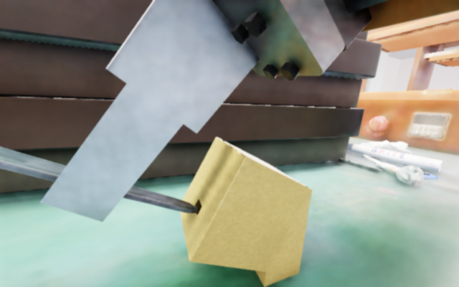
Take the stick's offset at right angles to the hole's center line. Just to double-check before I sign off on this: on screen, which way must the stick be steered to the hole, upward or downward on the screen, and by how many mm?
Upward, 2 mm
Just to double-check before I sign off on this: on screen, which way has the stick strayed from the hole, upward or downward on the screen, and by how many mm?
Downward, 2 mm
